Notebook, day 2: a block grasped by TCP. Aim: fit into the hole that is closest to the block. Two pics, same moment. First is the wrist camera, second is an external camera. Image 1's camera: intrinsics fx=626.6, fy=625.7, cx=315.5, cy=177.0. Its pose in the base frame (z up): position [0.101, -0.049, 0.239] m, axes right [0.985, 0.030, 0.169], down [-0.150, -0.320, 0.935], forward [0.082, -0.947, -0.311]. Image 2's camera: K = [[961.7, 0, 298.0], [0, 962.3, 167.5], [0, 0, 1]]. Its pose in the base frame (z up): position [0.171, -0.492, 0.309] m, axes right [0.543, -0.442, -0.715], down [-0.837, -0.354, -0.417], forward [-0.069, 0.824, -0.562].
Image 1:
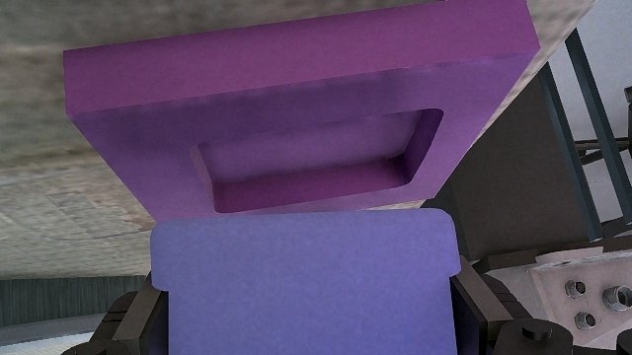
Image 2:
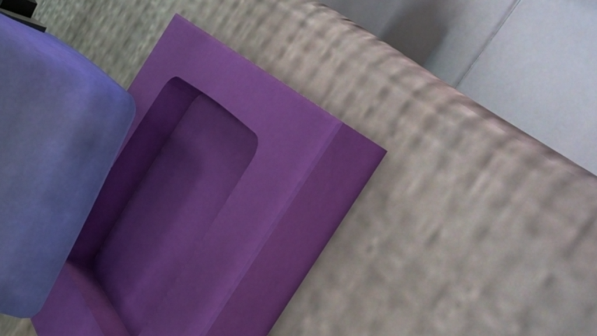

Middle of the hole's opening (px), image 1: (317,168)
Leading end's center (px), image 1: (303,231)
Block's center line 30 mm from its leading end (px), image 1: (308,342)
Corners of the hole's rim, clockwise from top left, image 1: (184,143), (454,104), (408,186), (217,215)
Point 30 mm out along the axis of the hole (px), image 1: (334,259)
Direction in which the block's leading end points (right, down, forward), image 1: [-0.05, -0.98, 0.21]
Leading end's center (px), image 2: (50,169)
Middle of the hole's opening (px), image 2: (150,202)
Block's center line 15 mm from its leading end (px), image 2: (4,155)
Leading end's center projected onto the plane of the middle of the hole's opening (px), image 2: (115,201)
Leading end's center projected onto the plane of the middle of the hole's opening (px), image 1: (289,150)

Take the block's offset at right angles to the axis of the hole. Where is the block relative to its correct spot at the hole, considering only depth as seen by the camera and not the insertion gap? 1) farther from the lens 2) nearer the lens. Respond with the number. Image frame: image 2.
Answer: 1

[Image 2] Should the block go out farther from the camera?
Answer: No

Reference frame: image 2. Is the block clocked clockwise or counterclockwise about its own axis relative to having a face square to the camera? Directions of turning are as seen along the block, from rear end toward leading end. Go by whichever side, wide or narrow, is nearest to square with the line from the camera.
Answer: Clockwise

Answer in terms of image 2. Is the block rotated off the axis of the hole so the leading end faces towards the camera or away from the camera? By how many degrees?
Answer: Away, 4.7°

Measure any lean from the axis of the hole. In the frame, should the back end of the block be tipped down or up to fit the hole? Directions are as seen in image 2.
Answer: up

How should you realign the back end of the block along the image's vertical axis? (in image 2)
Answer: Tilt it up

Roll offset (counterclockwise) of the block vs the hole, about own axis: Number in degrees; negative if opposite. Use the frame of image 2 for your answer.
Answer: 0.7

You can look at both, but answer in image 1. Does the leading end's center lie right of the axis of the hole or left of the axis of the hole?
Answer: Left

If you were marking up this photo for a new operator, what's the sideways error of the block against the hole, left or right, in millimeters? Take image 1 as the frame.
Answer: Left, 7.2 mm
